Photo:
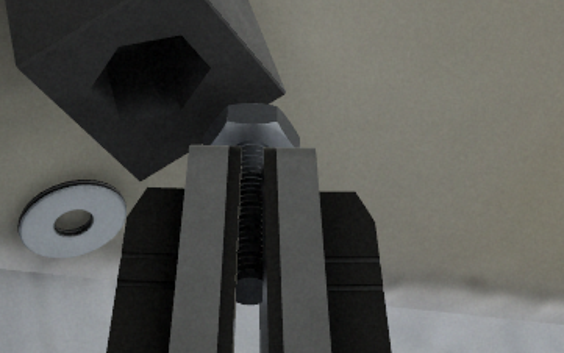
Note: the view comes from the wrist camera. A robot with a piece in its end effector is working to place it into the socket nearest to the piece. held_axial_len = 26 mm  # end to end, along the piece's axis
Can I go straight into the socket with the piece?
No. Tilt the piece's rear end 14.9° right and 7.3° away from the camera, pivoting on its leading end. Move the piece 11.0 mm left and 6.7 mm towards the camera. Then push it straight in.
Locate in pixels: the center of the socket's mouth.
[150, 79]
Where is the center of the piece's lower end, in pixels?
[251, 134]
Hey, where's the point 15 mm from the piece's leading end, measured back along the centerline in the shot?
[250, 217]
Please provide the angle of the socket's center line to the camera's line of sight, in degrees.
46.3
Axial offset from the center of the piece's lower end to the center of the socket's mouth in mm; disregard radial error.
9.8 mm
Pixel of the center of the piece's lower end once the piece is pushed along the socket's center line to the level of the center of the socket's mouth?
[233, 84]
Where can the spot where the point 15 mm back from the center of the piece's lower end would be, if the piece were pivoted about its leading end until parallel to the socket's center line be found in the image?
[282, 219]
